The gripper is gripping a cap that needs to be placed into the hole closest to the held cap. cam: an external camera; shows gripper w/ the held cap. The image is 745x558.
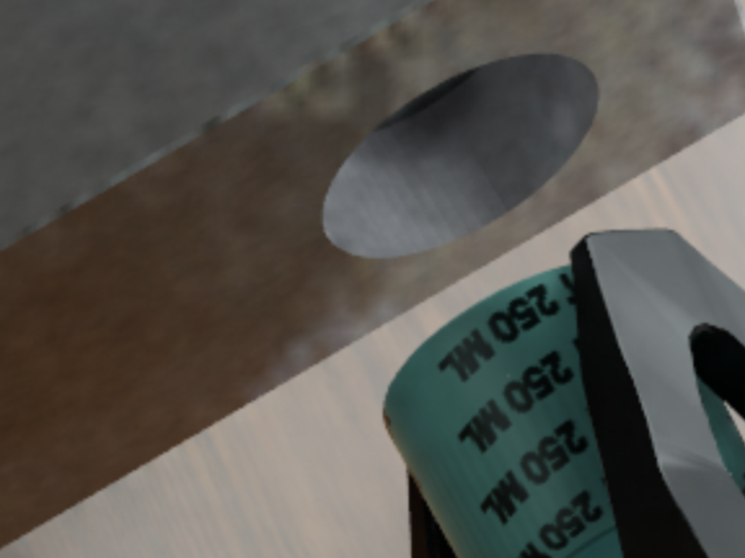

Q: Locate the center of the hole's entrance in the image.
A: (462, 157)
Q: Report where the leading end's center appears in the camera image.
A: (518, 343)
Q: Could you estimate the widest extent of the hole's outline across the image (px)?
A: 311
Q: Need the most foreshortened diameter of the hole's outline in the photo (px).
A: 146
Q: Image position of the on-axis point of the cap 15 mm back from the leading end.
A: (579, 458)
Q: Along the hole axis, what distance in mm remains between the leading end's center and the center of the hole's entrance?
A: 22.1 mm
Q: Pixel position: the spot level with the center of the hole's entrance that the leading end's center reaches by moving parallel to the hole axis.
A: (423, 187)
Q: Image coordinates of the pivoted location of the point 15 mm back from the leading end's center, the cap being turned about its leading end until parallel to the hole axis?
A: (584, 454)
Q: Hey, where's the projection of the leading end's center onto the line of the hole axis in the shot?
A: (557, 313)
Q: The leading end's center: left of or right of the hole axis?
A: Left
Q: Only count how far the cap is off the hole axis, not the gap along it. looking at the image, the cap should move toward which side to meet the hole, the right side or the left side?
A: the right side
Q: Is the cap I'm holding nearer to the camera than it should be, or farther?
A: It's farther than it should be.
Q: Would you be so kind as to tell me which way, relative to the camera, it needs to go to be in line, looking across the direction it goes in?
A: Toward the camera
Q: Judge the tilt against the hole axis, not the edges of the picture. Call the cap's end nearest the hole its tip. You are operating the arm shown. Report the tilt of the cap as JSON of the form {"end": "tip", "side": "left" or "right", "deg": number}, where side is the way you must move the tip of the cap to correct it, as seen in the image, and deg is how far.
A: {"end": "tip", "side": "left", "deg": 3}
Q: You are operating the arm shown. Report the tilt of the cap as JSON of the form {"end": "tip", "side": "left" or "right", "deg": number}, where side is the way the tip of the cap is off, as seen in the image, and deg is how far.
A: {"end": "tip", "side": "right", "deg": 3}
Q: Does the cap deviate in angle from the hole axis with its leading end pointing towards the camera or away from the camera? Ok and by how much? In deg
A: 1 deg towards
